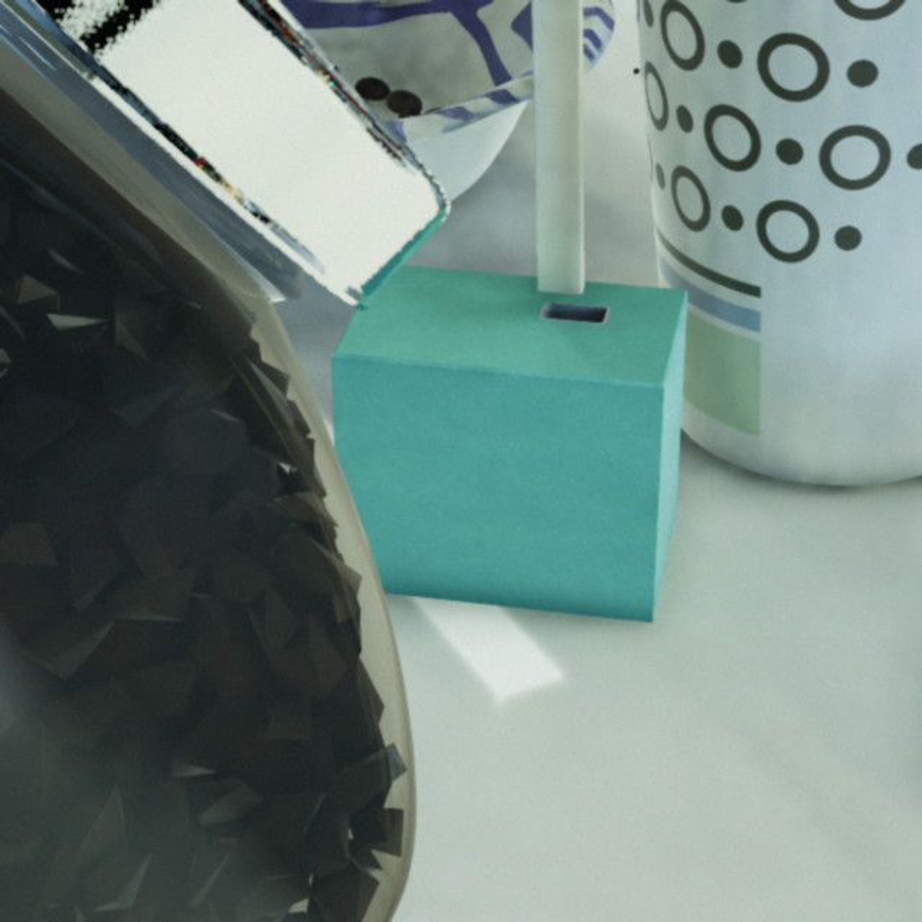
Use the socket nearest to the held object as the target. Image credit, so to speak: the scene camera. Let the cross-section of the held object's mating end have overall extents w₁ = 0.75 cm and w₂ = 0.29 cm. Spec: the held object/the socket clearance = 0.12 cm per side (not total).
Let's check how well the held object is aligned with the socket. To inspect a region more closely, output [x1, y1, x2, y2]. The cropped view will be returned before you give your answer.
[460, 140, 660, 340]
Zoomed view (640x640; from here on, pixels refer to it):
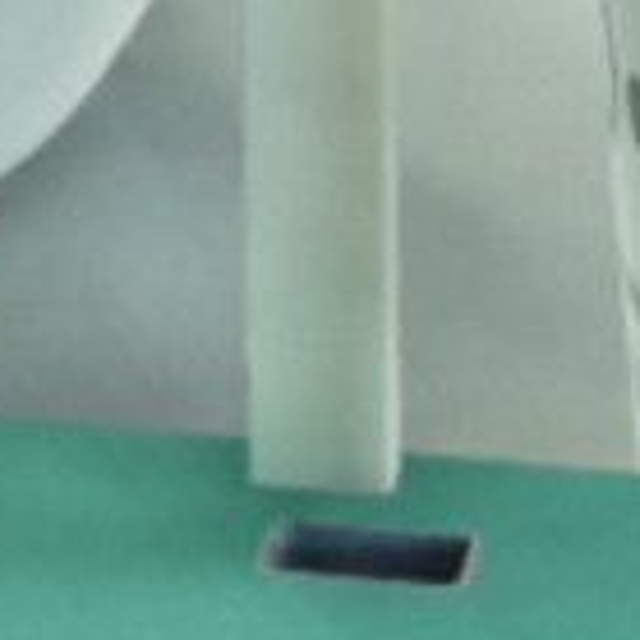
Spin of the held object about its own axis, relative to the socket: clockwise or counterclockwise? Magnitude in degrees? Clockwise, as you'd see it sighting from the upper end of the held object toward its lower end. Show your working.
Across its lower end, its midline runs from (251, 468) to (395, 479)
Matched to the socket, that would run from (251, 467) to (395, 479)
So it's rolled about 1° counterclockwise
Answer: Counterclockwise, 1°
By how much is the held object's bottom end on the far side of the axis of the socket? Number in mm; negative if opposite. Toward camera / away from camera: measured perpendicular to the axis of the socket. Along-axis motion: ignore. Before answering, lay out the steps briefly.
Lower end at (323, 473), socket at (368, 553)
Gap along the axis ≈ 4.0 mm
Pushed straight in, it lands at (321, 544)
Its miss has a component of 7.3 px farther from the camera
Scale that way ≈ 9.39 px/mm
Offset = 7.3 / 9.39 = 0.8 mm
Answer: 0.8
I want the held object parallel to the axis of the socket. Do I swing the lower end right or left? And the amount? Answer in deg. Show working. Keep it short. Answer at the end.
Lower end at (323, 473)
10 mm back along its center line: (322, 304)
If it were straight, that would be at (327, 293)
The difference has a component of 4.4 px left
At about 20.27 px/mm, that's 4.4 / 20.27 = 0.2 mm
Its upper end leans asin(0.2 / 10) = 1° that way, so its lower end points right
Answer: Left, 1°
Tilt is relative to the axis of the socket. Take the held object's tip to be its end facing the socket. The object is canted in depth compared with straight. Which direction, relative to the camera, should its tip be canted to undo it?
Toward the camera
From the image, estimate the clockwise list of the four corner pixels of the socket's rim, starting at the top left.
(280, 519), (473, 537), (458, 586), (262, 569)
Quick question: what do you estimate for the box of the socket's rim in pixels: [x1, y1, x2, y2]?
[262, 519, 473, 586]
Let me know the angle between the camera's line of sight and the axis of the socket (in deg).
62°
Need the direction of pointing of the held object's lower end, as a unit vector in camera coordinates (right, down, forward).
[0.03, 0.79, 0.61]
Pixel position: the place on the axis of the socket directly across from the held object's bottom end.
(370, 481)
